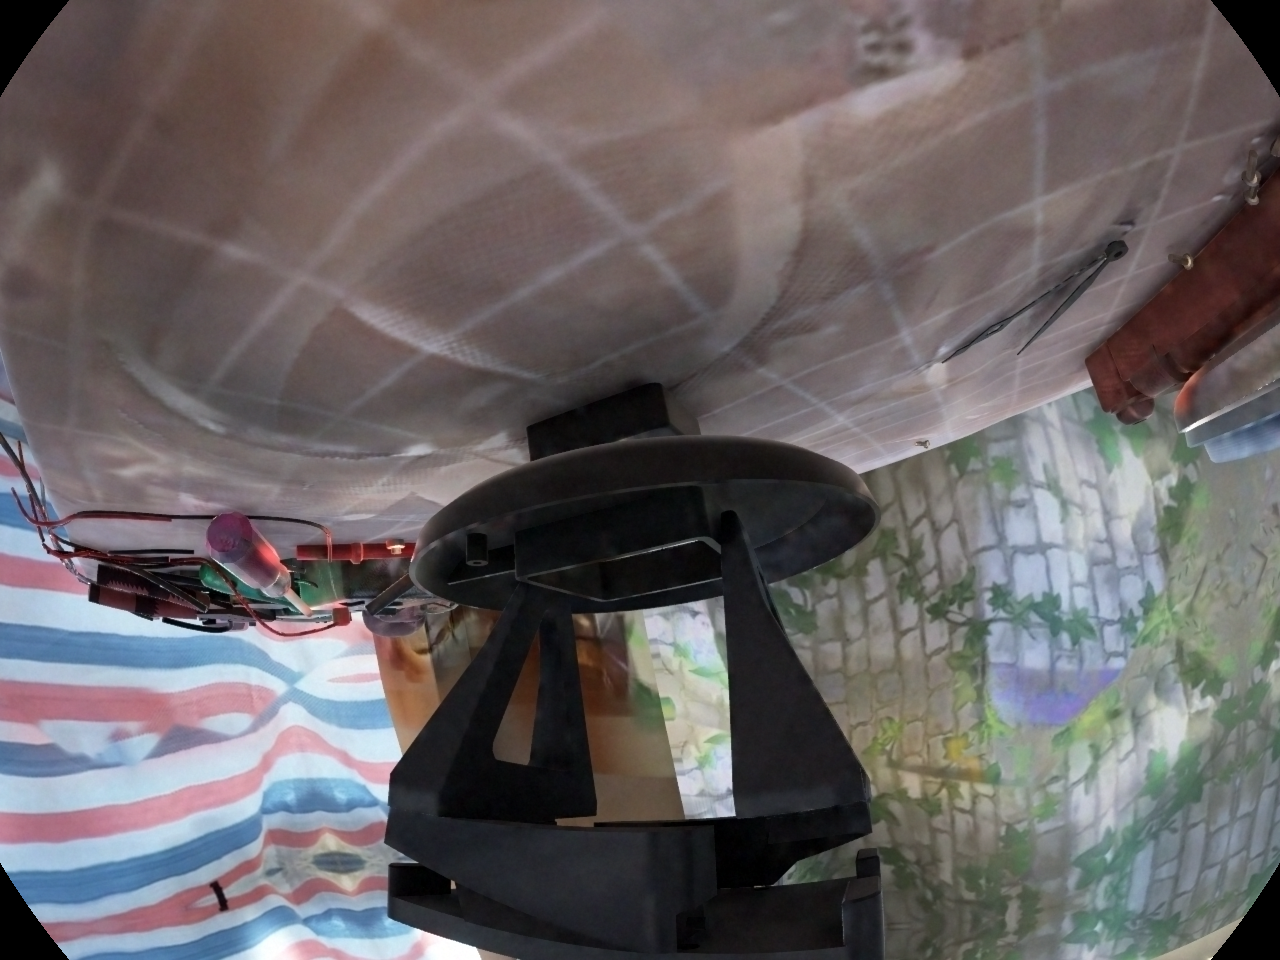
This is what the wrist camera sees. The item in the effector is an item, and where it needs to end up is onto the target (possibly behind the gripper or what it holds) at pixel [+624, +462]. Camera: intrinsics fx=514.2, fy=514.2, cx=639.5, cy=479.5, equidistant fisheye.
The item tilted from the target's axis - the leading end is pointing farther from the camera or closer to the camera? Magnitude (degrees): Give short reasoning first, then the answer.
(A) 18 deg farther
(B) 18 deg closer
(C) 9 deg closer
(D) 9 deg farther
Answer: If it were straight, the item would be seen about 82° from end-on
It's seen about 73° from end-on
Its tail end leans 82 - 73 = 9° closer to the camera, so its leading end points farther from the camera
Answer: D

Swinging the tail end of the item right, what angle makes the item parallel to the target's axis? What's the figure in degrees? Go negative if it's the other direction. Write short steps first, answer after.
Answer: Leading end at [635, 530]
10 mm back along its center line: [639, 563]
If it were straight, that would be at [642, 564]
The difference has a component of 2.3 px left
At about 3.52 px/mm, that's 2.3 / 3.52 = 0.7 mm
Its tail end leans asin(0.7 / 10) = 4° that way, so its leading end points right
Answer: 4

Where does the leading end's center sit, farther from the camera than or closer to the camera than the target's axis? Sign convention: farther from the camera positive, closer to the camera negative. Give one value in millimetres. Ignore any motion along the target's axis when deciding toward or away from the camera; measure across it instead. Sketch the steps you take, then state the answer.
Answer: Leading end at [635, 530], target at [624, 462]
Gap along the axis ≈ 24.5 mm
Pushed straight on, it lands at [620, 450]
Its miss has a component of 12.1 px closer to the camera
Scale that way ≈ 0.91 px/mm
Offset = 12.1 / 0.91 = 13.3 mm
Answer: -13.3

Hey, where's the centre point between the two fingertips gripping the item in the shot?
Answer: [635, 546]

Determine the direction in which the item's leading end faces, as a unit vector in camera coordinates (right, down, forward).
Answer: [-0.12, -0.91, 0.39]
